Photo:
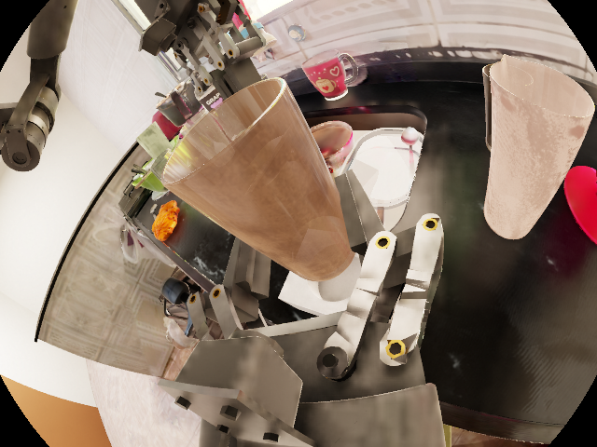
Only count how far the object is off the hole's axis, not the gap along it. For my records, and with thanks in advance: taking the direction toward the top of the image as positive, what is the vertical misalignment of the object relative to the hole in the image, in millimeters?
-2.5 mm
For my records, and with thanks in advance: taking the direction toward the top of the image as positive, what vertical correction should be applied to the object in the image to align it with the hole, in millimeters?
+2.5 mm
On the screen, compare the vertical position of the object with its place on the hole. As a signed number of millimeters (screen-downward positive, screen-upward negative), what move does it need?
-2.5 mm
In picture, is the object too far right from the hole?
Yes
